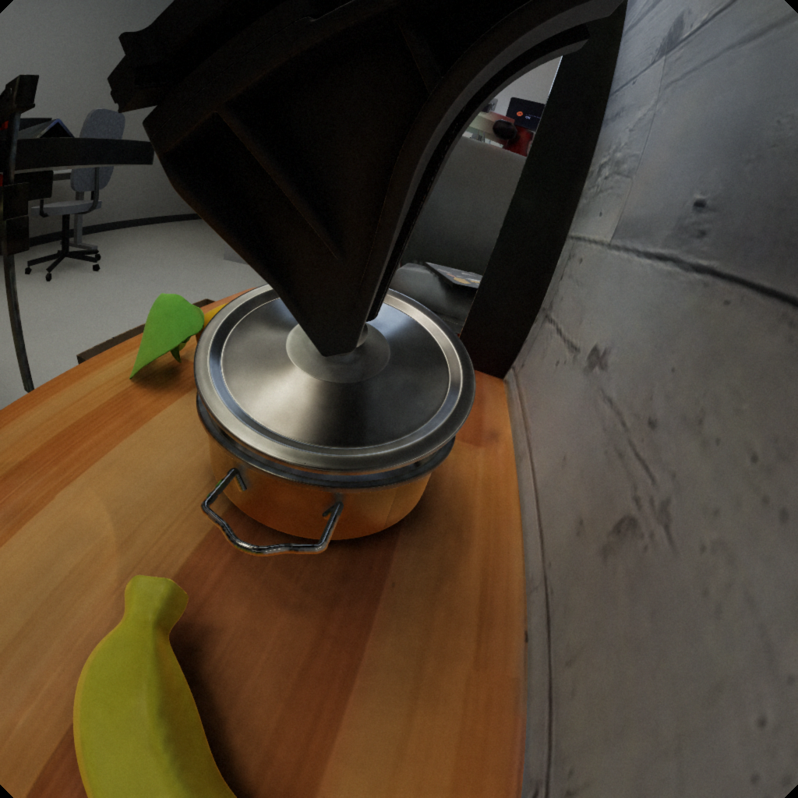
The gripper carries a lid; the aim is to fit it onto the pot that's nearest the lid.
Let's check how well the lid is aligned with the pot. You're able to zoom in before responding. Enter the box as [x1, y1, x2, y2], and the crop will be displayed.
[80, 100, 530, 550]
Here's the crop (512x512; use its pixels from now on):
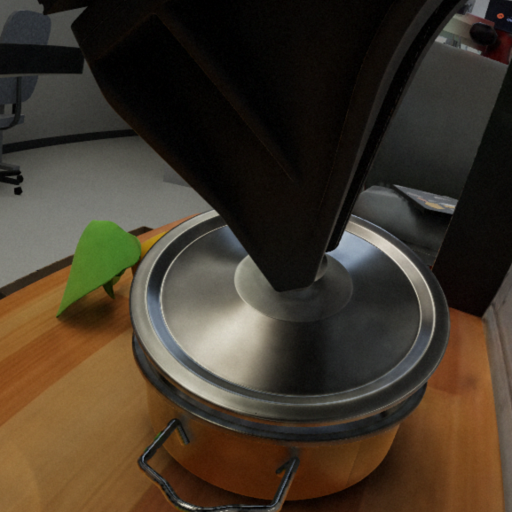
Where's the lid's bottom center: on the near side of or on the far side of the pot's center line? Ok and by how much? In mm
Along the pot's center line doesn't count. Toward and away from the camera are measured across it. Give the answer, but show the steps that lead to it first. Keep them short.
Bottom at x=293, y=289, pot at x=283, y=335
Gap along the axis ≈ 17.6 mm
Pushed straight on, it lands at x=284, y=337
Its miss has a component of 2.4 px to the near side
Scale that way ≈ 1.53 px/mm
Offset = 2.4 / 1.53 = 1.6 mm
Answer: near side, 1.6 mm
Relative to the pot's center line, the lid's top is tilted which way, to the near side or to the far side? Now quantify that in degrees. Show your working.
Bottom at x=293, y=289
10 mm back along its center line: x=296, y=263
If it were straight, that would be at x=298, y=259
The difference has a component of 3.4 px to the near side
At about 1.16 px/mm, that's 3.4 / 1.16 = 2.9 mm
Its top leans asin(2.9 / 10) = 17° that way, so its bottom points to the far side
Answer: near side, 17°
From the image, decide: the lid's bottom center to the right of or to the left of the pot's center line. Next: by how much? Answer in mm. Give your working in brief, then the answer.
Bottom at x=293, y=289, pot at x=283, y=335
Gap along the axis ≈ 17.6 mm
Pushed straight on, it lands at x=284, y=337
Its miss has a component of 0.6 px right
Scale that way ≈ 3.03 px/mm
Offset = 0.6 / 3.03 = 0.2 mm
Answer: right, 0.2 mm
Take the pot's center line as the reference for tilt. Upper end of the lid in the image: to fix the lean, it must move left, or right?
right
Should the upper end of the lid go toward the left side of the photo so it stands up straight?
No
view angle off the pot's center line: 60°
